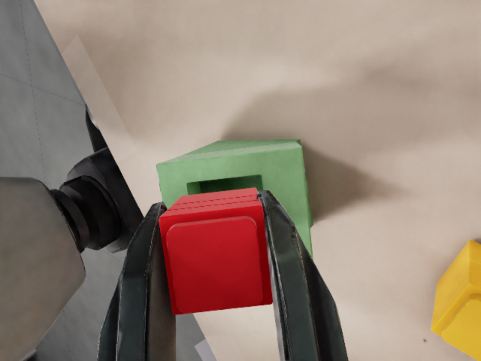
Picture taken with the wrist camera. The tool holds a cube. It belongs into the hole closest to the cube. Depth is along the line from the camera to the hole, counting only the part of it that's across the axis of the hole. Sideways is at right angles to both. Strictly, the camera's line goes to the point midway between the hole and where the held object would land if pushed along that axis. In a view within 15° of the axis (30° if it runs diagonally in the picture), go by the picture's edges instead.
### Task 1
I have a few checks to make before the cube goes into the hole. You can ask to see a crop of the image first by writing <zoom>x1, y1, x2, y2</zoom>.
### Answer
<zoom>130, 110, 320, 300</zoom>
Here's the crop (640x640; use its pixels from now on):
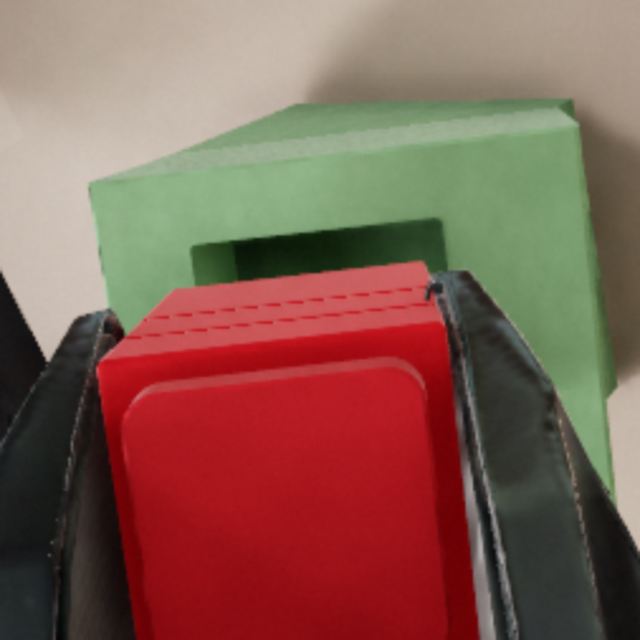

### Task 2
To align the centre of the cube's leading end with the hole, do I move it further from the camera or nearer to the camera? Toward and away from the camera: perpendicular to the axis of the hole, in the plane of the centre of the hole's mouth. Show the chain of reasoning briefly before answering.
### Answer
Leading end at [312, 401], hole at [330, 355]
Gap along the axis ≈ 15.9 mm
Pushed straight in, it lands at [328, 366]
Its miss has a component of 10.7 px further from the camera
Scale that way ≈ 7.01 px/mm
Offset = 10.7 / 7.01 = 1.5 mm
So: Nearer

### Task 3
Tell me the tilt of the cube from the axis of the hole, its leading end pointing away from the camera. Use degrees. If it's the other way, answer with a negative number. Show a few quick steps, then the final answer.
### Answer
Leading end at [312, 401]
30 mm back along its center line: [297, 481]
If it were straight, that would be at [268, 492]
The difference has a component of 21.2 px nearer to the camera
At about 9.56 px/mm, that's 21.2 / 9.56 = 2.2 mm
Its tail end leans asin(2.2 / 30) = 4° that way, so its leading end points further from the camera
So: 4

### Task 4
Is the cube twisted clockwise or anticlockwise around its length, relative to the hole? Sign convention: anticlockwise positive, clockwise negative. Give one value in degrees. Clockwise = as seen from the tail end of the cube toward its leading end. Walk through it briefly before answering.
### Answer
Across its leading end, its midline runs from [185, 415] to [439, 386]
Matched to the hole, that would run from [185, 416] to [439, 385]
So it's rolled about 1° clockwise
So: -1
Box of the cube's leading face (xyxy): [167, 260, 453, 537]
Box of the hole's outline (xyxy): [188, 216, 471, 486]
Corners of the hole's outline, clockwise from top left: [188, 245], [441, 216], [471, 465], [225, 486]
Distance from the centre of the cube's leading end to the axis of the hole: 1.6 mm
